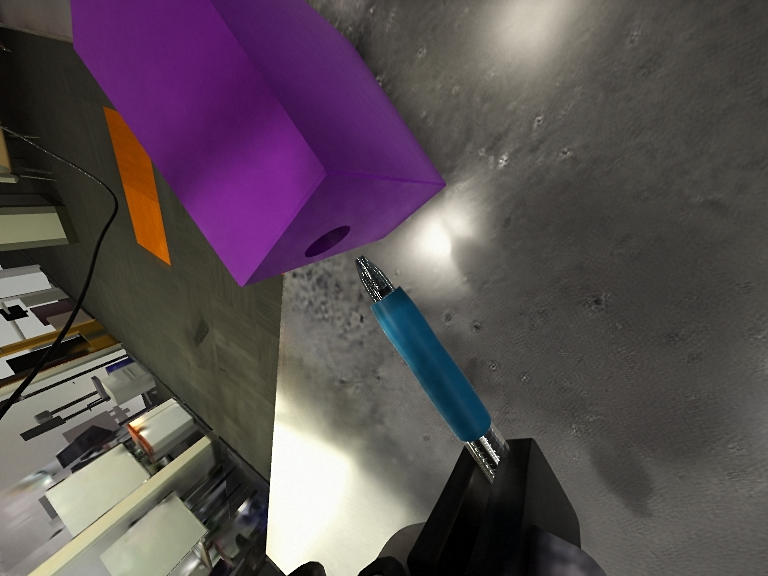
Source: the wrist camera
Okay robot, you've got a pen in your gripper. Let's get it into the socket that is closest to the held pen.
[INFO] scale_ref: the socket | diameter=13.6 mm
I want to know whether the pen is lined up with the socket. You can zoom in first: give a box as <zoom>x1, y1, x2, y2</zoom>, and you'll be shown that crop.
<zoom>270, 190, 470, 390</zoom>
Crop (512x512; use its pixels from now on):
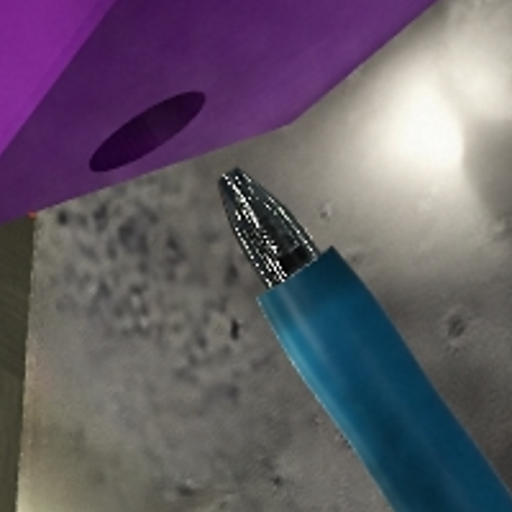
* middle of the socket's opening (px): [149, 132]
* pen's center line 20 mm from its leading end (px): [336, 332]
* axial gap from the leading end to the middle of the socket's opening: 7.5 mm
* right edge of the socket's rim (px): [205, 95]
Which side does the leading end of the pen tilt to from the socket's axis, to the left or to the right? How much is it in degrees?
0°
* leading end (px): [227, 174]
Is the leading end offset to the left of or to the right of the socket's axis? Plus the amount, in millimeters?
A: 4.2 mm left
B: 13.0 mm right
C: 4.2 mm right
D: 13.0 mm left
C
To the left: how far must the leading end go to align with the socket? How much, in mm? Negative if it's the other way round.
4.2
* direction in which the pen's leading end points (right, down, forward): [-0.56, -0.83, -0.01]
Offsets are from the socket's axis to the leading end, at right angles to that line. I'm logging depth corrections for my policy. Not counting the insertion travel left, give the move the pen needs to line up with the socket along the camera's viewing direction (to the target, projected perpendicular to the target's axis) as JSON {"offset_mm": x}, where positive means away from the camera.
{"offset_mm": -2.1}
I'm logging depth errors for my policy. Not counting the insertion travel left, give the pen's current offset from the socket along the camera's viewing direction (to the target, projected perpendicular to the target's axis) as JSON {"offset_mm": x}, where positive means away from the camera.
{"offset_mm": 2.1}
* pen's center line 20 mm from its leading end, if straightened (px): [336, 332]
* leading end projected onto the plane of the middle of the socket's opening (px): [187, 114]
